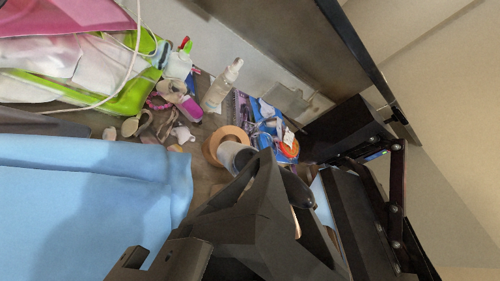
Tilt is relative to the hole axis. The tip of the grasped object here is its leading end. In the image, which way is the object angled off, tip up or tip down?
Tip up
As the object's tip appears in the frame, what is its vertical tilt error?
Tip tilted up
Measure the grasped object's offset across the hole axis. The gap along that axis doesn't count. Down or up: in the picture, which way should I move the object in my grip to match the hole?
up
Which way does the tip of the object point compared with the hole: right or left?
Left
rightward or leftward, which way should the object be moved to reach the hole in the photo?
rightward
